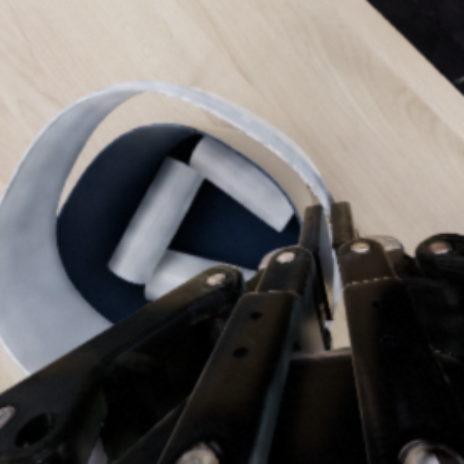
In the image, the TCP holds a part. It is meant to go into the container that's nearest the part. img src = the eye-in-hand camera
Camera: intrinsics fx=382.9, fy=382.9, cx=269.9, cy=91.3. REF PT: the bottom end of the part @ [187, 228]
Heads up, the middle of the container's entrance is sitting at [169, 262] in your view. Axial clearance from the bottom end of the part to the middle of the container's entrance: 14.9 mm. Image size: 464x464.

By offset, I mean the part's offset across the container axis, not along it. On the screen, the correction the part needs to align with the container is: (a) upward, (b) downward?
(b) downward
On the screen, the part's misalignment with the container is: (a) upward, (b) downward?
(a) upward
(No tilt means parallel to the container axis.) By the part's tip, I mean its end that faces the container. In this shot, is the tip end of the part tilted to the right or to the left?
It's tilted to the left.
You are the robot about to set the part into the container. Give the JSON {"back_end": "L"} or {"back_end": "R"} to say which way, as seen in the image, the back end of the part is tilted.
{"back_end": "R"}
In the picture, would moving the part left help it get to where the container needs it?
Yes
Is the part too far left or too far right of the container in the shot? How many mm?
Right, 15.0 mm
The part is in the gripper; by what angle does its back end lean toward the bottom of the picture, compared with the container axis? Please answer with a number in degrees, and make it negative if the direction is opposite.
10
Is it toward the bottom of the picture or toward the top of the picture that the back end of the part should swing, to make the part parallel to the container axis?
up
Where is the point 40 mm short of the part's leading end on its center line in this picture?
[152, 273]
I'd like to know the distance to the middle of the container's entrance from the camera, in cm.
22.0 cm
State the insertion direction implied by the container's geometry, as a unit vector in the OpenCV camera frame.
[0.16, 0.11, 0.98]
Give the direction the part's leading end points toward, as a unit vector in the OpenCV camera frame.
[0.11, -0.06, 0.99]
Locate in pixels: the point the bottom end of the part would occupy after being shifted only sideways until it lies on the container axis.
[156, 272]
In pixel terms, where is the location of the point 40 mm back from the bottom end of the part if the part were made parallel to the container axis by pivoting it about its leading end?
[146, 254]
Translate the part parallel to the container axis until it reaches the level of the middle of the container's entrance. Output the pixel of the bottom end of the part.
[198, 221]
